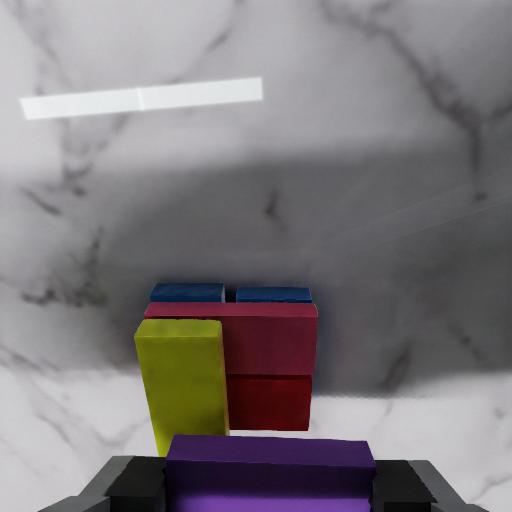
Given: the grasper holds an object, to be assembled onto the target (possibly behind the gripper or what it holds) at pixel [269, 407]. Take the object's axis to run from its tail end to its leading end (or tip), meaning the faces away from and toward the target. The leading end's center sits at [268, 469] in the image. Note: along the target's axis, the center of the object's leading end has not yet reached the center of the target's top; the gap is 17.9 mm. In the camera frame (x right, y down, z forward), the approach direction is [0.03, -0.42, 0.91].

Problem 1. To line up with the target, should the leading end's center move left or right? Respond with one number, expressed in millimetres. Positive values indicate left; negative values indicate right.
-0.2

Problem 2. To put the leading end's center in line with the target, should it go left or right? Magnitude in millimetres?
right, 0.2 mm

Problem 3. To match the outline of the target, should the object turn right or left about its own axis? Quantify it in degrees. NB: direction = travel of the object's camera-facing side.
left, 1°

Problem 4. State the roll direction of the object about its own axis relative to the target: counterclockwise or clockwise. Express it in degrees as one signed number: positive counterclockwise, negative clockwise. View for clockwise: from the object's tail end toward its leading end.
-1

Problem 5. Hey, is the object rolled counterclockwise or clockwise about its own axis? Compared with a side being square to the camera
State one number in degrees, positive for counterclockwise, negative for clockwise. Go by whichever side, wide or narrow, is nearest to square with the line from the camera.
-1

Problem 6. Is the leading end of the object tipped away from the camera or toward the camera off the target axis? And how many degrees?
away, 7°

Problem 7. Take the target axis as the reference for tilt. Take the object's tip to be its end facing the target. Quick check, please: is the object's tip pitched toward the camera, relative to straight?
No

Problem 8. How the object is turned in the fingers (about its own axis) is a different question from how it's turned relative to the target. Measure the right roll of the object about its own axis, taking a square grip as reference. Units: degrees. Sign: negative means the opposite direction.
2

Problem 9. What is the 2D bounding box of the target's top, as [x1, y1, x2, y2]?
[225, 379, 313, 432]

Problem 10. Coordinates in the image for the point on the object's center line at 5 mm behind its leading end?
[268, 490]

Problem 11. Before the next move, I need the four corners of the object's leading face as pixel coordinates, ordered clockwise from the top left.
[172, 432], [368, 439], [359, 504], [177, 497]

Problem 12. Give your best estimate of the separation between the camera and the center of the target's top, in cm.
10.5 cm

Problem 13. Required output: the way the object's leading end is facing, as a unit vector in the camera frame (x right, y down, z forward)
[0.03, -0.30, 0.95]

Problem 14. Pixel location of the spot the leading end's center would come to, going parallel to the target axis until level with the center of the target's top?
[268, 406]

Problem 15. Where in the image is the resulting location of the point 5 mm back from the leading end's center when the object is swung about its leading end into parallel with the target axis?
[268, 492]

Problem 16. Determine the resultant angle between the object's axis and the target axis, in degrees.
7°
